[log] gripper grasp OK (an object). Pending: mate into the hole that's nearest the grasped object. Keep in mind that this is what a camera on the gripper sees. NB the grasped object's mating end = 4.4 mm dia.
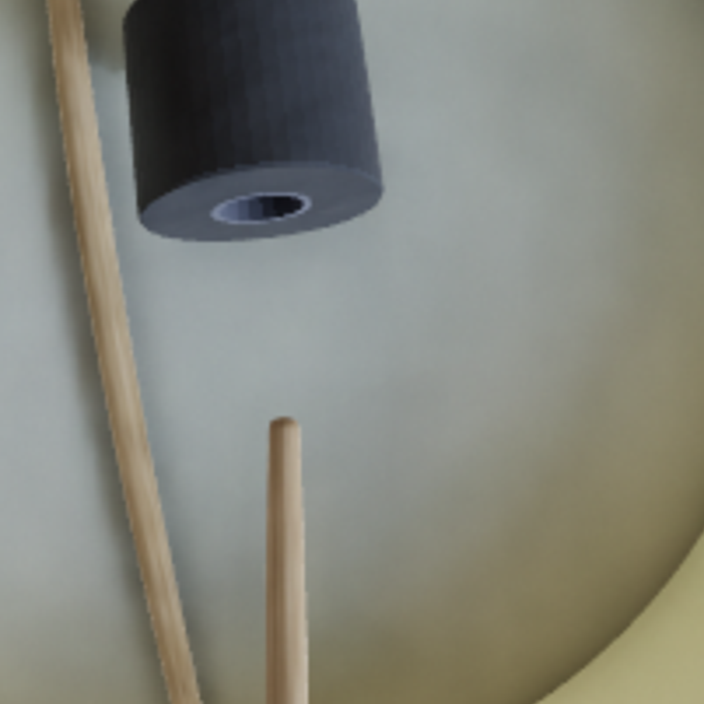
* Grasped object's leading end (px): [283, 416]
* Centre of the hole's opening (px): [261, 208]
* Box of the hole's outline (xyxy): [218, 195, 304, 221]
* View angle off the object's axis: 88 degrees
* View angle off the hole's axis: 73 degrees
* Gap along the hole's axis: 26.5 mm
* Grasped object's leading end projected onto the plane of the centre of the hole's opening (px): [259, 204]
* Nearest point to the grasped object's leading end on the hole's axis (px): [285, 417]
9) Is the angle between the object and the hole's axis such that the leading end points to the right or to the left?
Right
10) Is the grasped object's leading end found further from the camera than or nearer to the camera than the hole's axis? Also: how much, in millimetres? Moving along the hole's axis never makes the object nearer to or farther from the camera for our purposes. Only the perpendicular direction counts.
2.0 mm nearer
